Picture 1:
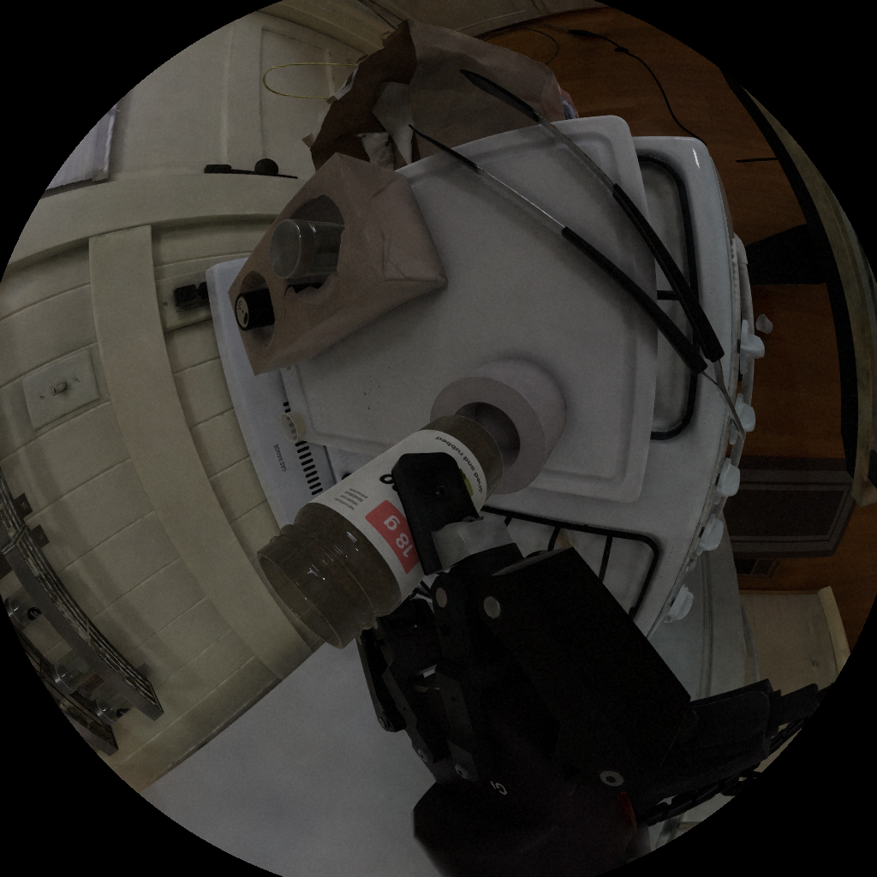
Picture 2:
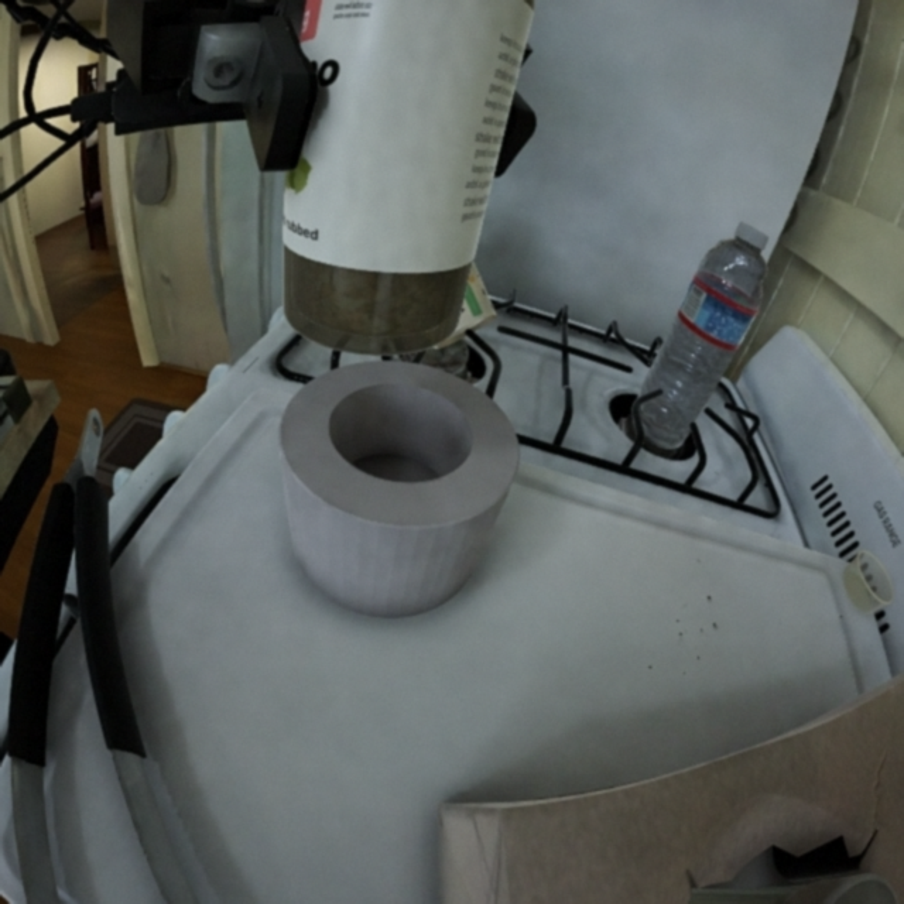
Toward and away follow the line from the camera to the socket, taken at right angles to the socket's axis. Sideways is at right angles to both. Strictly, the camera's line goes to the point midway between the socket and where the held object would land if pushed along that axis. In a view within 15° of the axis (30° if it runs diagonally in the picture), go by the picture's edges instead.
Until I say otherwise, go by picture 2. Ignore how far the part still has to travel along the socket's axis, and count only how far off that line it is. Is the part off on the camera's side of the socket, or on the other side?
the camera's side

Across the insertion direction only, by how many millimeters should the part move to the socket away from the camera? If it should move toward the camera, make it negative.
+8.0 mm

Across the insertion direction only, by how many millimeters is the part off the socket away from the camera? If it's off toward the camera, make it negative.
-8.0 mm

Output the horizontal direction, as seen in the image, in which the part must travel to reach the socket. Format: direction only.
right
